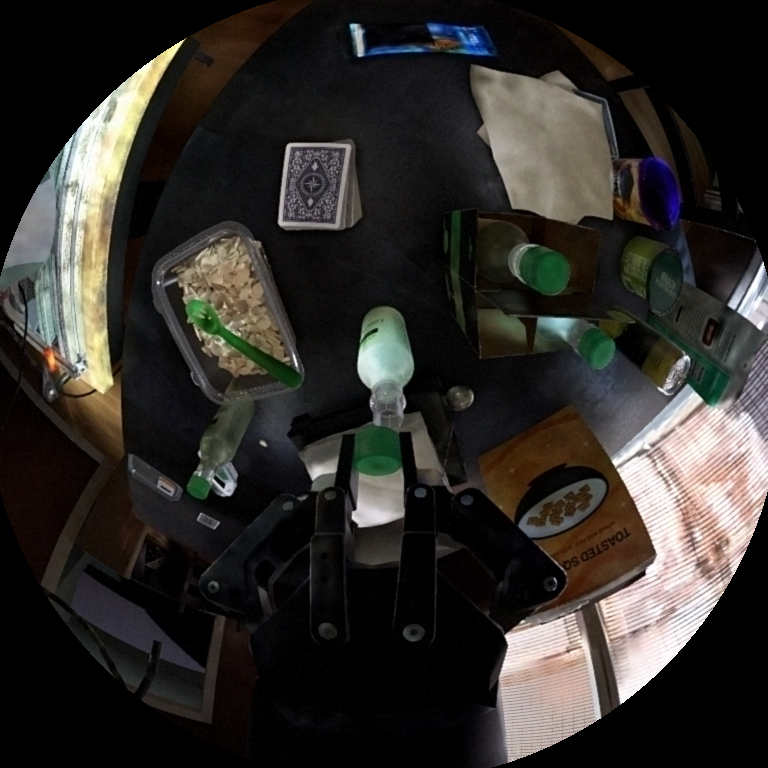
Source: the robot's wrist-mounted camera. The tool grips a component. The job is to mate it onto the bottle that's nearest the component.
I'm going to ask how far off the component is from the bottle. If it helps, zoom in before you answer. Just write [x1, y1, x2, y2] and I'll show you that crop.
[310, 350, 460, 500]
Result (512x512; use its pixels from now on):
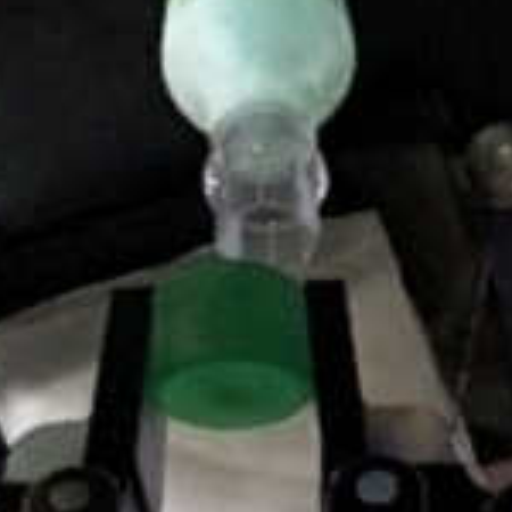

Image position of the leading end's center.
(229, 299)

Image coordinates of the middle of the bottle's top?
(267, 240)

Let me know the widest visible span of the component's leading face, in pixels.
155 px

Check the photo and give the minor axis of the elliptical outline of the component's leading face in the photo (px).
86 px

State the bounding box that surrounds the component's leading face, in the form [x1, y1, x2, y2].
[152, 253, 307, 339]

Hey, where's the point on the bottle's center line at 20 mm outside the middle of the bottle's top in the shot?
(271, 317)

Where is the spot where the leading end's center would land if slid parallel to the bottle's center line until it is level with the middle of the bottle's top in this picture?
(229, 189)

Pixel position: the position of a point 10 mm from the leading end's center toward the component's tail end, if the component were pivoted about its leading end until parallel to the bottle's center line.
(230, 346)

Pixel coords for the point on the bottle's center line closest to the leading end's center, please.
(273, 350)

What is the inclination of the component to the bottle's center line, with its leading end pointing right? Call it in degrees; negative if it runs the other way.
0

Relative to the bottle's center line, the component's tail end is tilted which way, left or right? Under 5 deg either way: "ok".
ok

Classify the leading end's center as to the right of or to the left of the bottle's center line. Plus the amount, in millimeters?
left, 6.9 mm

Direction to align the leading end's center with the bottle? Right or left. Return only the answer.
right

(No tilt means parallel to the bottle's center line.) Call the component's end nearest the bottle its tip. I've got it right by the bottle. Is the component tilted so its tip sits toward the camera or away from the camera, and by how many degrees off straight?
Tip toward the camera, 10°

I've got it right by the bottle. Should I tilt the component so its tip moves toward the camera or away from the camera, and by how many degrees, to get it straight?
Tip away from the camera, 10°

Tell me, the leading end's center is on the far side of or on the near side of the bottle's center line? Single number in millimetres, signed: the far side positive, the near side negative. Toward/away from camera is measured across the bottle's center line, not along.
-12.9

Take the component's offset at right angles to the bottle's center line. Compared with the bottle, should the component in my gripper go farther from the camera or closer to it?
It should go farther from the camera.

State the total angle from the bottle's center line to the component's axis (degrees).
10 deg
